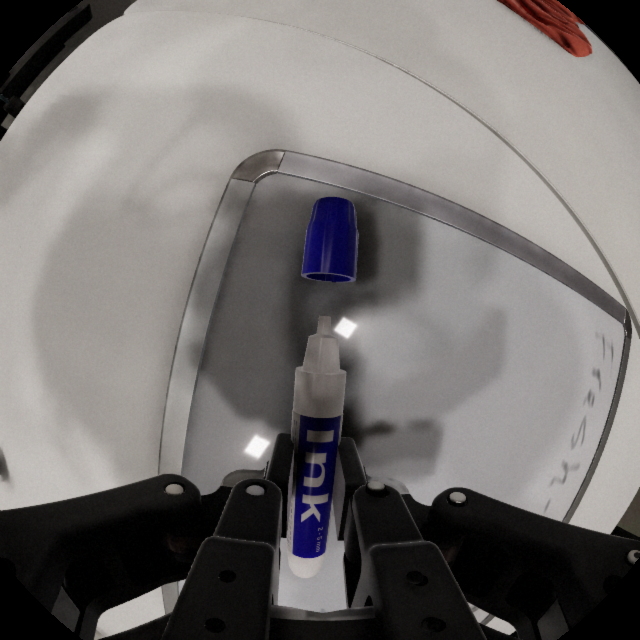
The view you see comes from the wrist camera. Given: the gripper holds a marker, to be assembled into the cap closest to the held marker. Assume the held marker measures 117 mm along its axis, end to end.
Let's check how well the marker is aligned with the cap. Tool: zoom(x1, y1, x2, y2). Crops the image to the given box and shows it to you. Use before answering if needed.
zoom(210, 250, 430, 470)
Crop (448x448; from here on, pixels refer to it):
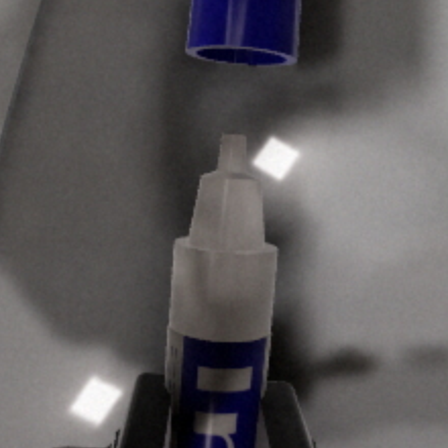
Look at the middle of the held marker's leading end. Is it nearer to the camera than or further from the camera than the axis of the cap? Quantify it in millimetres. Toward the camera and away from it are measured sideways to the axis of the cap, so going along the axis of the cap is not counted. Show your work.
Leading end at [234, 135], cap at [241, 56]
Gap along the axis ≈ 12.9 mm
Pushed straight in, it lands at [241, 58]
Its miss has a component of 2.3 px further from the camera
Scale that way ≈ 0.97 px/mm
Offset = 2.3 / 0.97 = 2.4 mm
=> Further, 2.4 mm
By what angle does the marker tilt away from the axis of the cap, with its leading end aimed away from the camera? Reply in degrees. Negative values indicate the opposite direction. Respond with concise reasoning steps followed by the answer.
If it were straight, the marker would be seen about 89° from end-on
It's seen about 87° from end-on
Its tail end leans 89 - 87 = 2° nearer to the camera, so its leading end points further from the camera
=> 2
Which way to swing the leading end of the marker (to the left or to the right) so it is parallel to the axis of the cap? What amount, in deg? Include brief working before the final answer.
Leading end at [234, 135]
50 mm back along its center line: [212, 413]
If it were straight, that would be at [209, 411]
The difference has a component of 2.9 px to the right
At about 5.56 px/mm, that's 2.9 / 5.56 = 0.5 mm
Its tail end leans asin(0.5 / 50) = 1° that way, so its leading end points to the left
=> Right, 1 degree
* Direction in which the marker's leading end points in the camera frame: [0.08, -1.00, 0.03]
